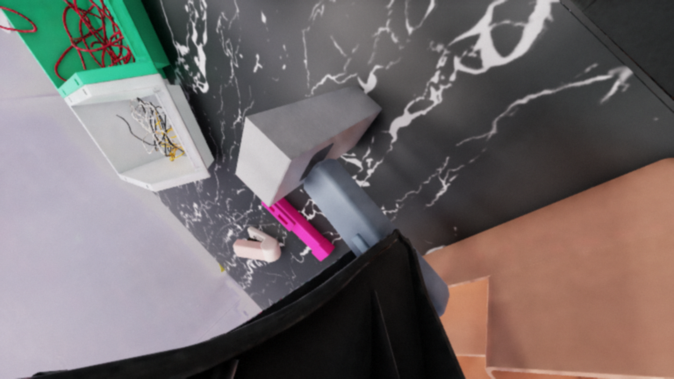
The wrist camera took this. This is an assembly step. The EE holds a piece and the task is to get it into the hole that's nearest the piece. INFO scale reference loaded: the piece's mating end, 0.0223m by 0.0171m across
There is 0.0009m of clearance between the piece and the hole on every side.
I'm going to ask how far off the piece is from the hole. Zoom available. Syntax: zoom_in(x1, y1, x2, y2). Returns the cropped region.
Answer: zoom_in(260, 100, 410, 250)
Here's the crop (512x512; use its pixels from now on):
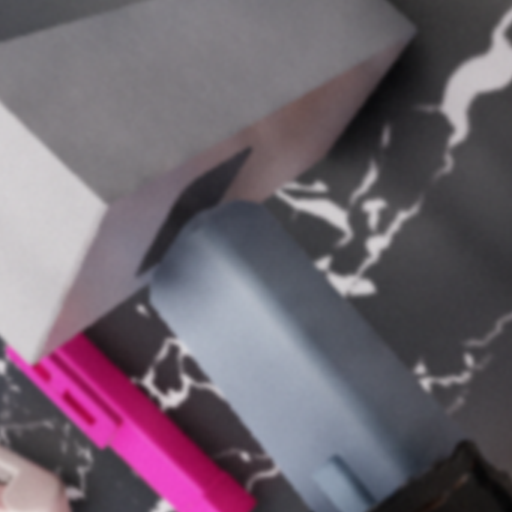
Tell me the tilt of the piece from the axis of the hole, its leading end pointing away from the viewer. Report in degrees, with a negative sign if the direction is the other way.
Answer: 6.7
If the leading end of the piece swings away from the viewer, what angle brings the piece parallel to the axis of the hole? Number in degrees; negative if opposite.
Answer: -6.7
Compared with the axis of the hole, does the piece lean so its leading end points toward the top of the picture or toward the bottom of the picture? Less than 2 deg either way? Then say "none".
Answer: up
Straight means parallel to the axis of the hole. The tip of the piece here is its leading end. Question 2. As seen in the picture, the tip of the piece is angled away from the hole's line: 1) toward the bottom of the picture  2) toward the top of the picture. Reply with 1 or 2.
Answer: 2
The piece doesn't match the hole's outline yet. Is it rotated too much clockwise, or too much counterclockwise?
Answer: It's rotated too much clockwise.
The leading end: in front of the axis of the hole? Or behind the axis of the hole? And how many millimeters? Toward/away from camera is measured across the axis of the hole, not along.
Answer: behind, 10 mm
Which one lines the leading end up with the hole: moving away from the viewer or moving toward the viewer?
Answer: toward
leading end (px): (195, 239)
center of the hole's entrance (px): (192, 213)
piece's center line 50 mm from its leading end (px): (388, 472)
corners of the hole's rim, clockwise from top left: (184, 185), (258, 140), (198, 235), (128, 284)
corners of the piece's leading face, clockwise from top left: (189, 211), (250, 190), (199, 262), (140, 287)
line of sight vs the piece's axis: 71.9 deg
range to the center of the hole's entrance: 11.5 cm
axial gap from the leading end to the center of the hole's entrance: 1 mm
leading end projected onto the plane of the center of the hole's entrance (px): (190, 235)
